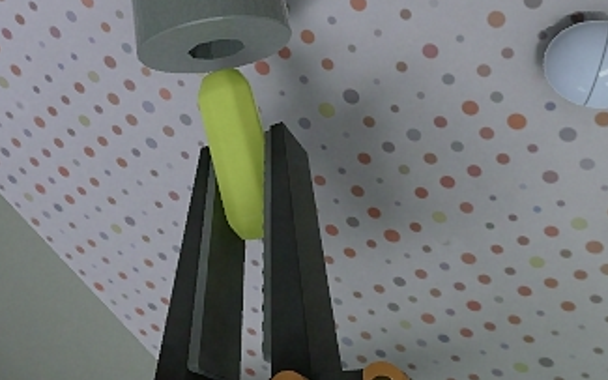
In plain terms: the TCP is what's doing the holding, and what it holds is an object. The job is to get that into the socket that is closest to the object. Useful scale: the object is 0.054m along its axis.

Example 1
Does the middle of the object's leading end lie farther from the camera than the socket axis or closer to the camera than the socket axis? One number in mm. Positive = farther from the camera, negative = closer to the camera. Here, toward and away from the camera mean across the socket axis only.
+1.8
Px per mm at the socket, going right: 2.9
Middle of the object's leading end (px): (220, 73)

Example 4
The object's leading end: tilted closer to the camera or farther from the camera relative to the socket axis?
Closer
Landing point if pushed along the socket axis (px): (216, 51)
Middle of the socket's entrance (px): (216, 49)
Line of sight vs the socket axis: 71°
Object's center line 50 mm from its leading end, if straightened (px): (244, 227)
